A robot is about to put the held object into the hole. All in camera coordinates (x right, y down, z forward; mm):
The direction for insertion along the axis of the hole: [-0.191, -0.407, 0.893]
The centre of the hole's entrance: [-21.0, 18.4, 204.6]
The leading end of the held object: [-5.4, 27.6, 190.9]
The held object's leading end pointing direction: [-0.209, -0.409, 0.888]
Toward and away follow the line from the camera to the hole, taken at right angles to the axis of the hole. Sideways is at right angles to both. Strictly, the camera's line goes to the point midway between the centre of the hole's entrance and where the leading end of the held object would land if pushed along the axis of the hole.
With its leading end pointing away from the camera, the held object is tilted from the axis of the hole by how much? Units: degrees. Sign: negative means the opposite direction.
-0.5

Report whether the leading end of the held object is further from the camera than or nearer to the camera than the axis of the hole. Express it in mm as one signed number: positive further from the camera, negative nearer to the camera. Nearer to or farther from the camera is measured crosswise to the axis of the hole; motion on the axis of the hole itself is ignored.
4.9

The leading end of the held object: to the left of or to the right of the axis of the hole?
right

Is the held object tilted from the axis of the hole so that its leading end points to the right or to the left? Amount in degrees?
1.0° left
